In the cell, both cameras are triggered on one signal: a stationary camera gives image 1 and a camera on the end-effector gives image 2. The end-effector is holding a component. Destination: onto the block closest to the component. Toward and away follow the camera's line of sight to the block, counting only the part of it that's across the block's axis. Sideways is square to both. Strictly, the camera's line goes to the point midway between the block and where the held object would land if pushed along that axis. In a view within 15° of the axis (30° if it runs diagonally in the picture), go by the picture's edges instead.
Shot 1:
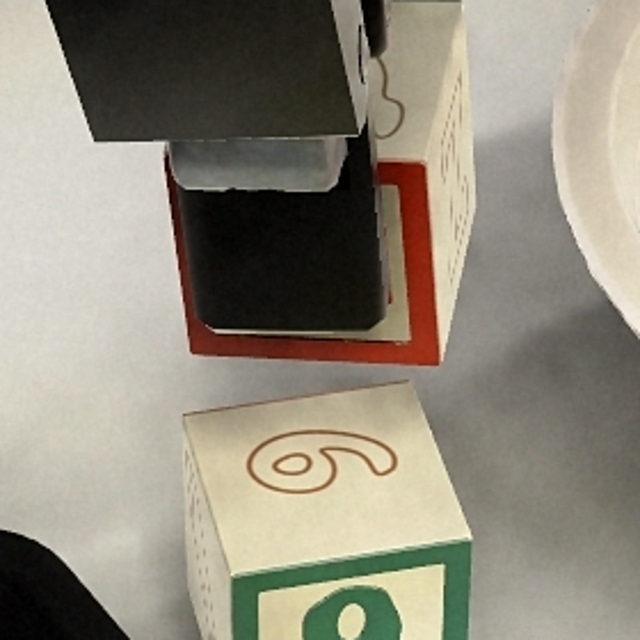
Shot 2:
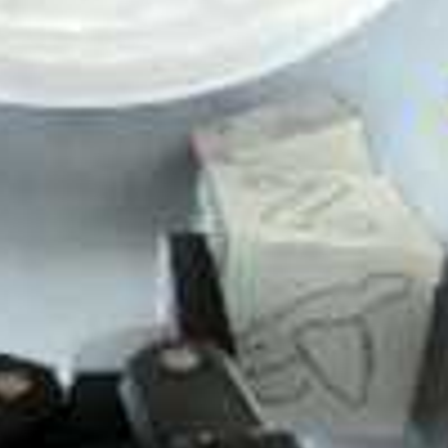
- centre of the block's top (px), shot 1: (323, 474)
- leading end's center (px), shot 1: (335, 277)
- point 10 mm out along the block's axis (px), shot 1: (323, 411)
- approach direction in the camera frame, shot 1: [0.05, 0.74, 0.68]
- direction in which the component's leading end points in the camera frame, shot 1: [0.13, 0.72, 0.68]
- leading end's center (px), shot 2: (284, 257)
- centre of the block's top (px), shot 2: (303, 217)
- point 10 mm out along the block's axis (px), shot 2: (313, 233)
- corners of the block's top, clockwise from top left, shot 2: (198, 165), (363, 114), (401, 265), (243, 315)
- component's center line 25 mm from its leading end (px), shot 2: (315, 329)
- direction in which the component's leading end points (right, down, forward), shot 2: [0.02, -0.30, 0.95]
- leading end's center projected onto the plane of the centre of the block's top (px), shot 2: (263, 213)
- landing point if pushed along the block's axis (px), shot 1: (334, 435)
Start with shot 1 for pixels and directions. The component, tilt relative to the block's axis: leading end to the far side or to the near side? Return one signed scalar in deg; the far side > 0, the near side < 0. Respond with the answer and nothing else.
1
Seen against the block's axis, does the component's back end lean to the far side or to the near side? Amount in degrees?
near side, 1°
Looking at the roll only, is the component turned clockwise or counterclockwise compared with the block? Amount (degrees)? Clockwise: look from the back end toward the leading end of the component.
clockwise, 22°
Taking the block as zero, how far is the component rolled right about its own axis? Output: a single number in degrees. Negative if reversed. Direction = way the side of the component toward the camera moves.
-22
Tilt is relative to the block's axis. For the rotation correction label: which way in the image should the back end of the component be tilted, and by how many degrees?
Right, 5°
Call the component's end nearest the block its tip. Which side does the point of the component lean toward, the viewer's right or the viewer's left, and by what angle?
The viewer's right, 5°
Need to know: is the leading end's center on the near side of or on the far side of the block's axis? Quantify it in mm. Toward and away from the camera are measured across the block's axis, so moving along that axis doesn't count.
far side, 7.2 mm
